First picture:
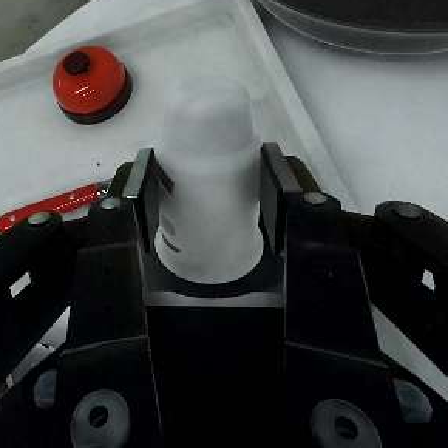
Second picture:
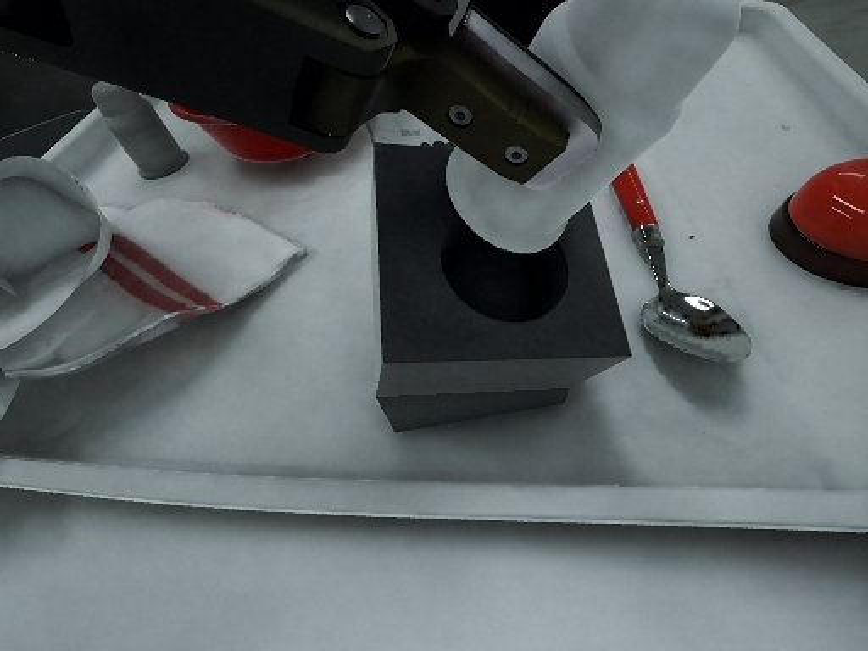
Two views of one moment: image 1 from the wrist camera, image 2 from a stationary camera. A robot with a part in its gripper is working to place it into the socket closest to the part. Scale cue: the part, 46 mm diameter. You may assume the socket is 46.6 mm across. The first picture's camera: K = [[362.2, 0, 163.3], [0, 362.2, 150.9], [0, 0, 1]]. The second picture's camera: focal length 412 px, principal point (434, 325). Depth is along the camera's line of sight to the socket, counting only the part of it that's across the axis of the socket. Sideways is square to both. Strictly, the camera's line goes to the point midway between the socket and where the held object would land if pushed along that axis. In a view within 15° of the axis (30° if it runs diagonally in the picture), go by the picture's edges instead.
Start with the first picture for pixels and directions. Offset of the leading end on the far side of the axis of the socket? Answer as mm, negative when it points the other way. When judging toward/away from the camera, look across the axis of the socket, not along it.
-10
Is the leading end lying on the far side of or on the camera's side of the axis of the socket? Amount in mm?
camera's side, 10 mm
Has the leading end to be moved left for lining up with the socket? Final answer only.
no
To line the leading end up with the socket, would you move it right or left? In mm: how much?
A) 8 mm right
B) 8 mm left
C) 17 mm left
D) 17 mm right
D
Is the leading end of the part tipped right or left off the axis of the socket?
right
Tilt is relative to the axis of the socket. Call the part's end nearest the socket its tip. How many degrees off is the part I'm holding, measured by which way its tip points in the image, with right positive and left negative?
2°
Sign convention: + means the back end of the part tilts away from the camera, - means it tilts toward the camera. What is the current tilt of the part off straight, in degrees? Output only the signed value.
+11
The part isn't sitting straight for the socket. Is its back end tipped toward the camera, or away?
Away
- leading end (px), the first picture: (208, 240)
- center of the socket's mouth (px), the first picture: (245, 242)
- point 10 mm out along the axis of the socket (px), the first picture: (247, 229)
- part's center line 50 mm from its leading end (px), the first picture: (207, 139)
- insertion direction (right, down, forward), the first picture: [0.07, 0.74, 0.66]
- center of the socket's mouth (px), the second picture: (505, 260)
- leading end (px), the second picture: (508, 192)
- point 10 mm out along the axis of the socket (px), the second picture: (515, 244)
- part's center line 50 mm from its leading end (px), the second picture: (619, 63)
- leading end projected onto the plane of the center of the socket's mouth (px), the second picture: (497, 214)
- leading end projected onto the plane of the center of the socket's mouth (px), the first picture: (207, 255)
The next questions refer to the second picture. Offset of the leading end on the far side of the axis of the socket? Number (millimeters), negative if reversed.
+16
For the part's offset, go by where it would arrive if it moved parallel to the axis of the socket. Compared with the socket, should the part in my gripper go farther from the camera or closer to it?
It should go closer to the camera.
